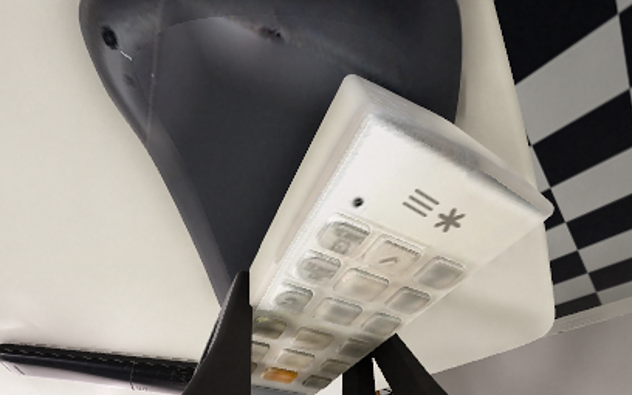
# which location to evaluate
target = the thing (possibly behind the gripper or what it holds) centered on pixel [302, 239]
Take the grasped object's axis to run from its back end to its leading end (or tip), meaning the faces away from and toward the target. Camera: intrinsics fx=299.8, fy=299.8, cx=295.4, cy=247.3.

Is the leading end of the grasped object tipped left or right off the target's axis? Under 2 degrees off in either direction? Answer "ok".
ok

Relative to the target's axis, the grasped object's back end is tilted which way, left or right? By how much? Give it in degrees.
1 degree right

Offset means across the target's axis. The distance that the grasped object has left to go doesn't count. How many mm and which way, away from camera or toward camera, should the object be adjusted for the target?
23.9 mm toward the camera.

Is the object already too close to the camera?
No

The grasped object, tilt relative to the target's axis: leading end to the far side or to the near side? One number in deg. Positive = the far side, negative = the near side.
4

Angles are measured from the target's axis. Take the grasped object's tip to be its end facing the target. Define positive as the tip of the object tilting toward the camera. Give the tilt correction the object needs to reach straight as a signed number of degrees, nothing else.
4

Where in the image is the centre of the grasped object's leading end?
(302, 297)

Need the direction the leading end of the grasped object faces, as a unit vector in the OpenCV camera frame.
[-0.02, -0.69, 0.73]

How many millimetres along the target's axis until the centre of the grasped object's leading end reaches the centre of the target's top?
5.9 mm

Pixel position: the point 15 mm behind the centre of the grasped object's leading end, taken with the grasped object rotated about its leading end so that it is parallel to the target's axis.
(303, 336)

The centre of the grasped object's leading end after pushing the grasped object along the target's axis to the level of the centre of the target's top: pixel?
(302, 283)

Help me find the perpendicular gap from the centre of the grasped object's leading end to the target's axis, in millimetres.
23.9
